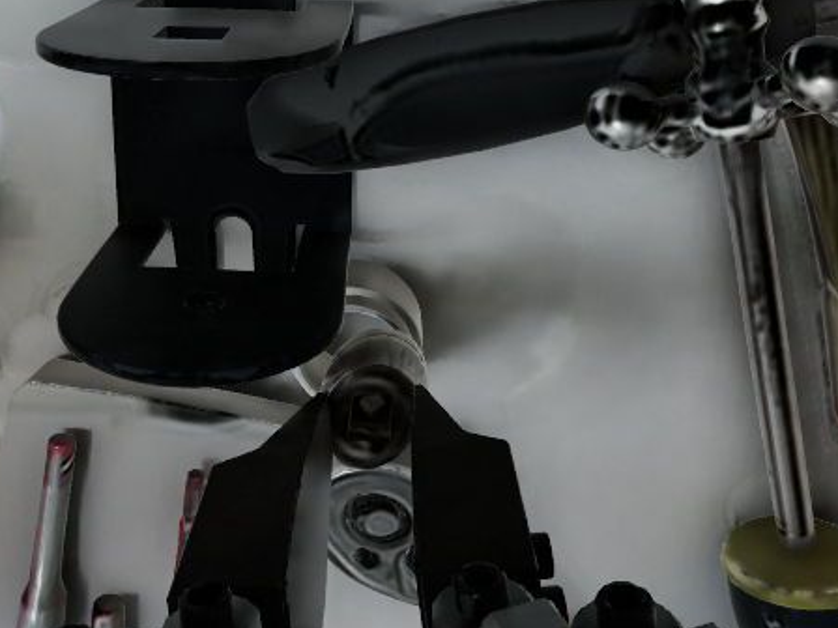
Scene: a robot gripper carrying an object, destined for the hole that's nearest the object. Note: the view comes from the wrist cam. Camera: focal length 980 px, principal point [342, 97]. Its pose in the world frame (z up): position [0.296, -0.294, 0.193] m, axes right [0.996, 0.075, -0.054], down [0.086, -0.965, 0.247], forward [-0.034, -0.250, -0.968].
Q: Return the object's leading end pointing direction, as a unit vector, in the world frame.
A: [0.02, -0.20, -0.98]
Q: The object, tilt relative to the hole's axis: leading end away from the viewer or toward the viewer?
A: away
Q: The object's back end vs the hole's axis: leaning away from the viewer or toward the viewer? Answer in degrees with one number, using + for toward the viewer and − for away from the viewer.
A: 11.3
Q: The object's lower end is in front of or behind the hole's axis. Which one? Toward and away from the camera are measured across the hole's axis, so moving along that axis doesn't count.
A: in front
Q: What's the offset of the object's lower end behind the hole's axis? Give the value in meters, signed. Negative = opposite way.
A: -0.0022
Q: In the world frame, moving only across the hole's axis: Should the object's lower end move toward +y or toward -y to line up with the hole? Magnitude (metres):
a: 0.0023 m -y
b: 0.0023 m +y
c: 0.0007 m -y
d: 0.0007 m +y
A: a
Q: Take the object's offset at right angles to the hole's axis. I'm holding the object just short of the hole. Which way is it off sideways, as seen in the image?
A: Right.
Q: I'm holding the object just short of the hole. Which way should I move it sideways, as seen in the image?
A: Left.
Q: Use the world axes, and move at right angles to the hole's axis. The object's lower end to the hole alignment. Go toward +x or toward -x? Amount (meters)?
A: -x, 0.0045 m
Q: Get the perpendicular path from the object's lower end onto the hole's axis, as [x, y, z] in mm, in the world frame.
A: [-4.5, -2.3, 0.0]
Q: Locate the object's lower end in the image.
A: [375, 379]
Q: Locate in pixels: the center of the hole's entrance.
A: [353, 359]
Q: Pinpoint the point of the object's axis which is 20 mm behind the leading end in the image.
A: [372, 420]
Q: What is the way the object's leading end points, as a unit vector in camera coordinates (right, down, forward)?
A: [0.06, -0.05, 1.00]
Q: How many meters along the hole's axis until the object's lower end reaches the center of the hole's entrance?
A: 0.0106 m
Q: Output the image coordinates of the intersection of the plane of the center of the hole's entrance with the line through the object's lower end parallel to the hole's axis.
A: [377, 351]
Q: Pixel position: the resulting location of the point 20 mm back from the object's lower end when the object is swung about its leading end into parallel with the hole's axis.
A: [373, 443]
